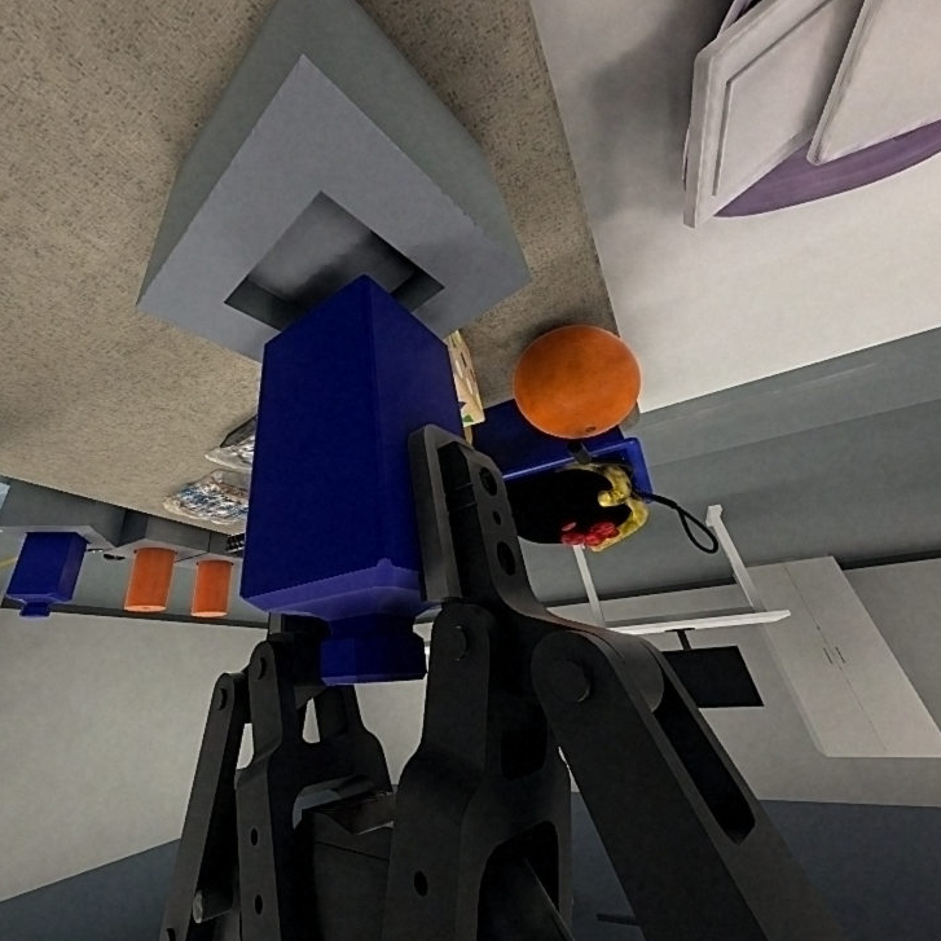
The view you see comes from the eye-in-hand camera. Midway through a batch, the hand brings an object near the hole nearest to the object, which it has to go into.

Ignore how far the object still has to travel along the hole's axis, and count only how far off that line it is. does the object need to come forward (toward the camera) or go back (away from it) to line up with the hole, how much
forward, 16.2 mm

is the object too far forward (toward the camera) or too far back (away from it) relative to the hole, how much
too far back, 16.2 mm

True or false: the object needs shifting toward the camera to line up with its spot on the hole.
True

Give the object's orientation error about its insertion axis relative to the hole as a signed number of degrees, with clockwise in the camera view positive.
6°

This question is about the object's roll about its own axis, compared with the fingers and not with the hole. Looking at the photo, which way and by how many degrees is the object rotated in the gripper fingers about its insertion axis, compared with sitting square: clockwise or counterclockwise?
clockwise, 6°

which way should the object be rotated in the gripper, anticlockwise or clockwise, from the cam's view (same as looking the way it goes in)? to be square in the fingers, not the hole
anticlockwise

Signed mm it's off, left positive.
-6.8 mm

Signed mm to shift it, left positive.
6.8 mm

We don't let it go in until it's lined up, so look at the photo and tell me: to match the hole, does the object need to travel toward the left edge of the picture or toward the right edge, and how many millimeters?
Toward the left edge, 6.8 mm
